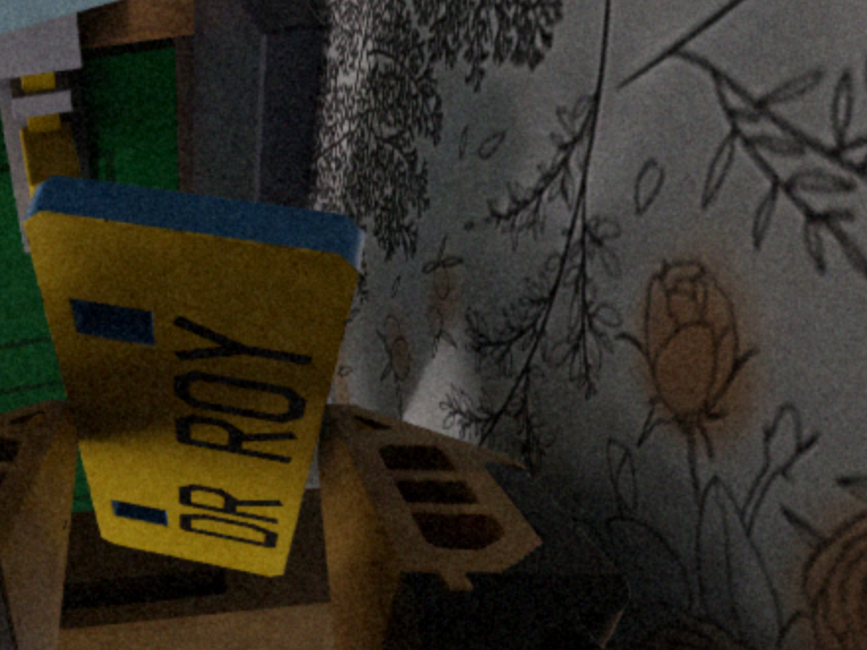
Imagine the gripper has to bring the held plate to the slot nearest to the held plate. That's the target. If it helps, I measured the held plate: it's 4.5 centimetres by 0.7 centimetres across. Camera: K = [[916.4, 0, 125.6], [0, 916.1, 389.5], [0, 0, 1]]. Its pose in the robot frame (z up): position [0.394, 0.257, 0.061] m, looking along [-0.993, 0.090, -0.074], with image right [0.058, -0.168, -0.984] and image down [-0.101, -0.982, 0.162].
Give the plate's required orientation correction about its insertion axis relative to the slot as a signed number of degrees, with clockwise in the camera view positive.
-19°
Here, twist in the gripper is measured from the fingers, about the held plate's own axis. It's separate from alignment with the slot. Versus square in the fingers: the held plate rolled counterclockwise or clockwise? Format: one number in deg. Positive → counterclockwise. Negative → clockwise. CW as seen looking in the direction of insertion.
-11
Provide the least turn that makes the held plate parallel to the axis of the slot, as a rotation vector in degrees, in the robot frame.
[-2, 2, 11]
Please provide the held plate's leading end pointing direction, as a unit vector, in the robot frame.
[-0.90, -0.42, -0.05]
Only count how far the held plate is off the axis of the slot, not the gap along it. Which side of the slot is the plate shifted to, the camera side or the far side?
The camera side, 2.3 mm.
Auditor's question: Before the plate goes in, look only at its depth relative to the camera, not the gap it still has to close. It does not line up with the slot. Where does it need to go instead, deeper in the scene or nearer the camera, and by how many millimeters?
Deeper in the scene, 2.3 mm
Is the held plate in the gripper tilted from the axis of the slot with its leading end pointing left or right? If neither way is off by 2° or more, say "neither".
neither
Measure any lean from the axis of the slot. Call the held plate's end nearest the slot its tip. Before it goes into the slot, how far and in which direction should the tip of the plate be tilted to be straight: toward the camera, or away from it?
12° toward the camera
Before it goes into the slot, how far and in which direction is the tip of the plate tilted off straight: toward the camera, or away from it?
12° away from the camera
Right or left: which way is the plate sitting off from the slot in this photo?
right
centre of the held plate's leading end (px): (193, 546)
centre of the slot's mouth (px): (140, 589)
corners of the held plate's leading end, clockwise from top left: (114, 517), (280, 551), (276, 578), (107, 542)
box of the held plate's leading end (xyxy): [107, 517, 280, 578]
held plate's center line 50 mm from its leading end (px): (192, 459)
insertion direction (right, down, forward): [0.05, 0.66, 0.75]
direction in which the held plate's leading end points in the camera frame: [0.07, 0.50, 0.86]
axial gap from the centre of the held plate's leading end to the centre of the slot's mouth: 2.41 cm
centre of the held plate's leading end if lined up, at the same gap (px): (136, 540)
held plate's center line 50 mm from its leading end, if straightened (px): (194, 416)
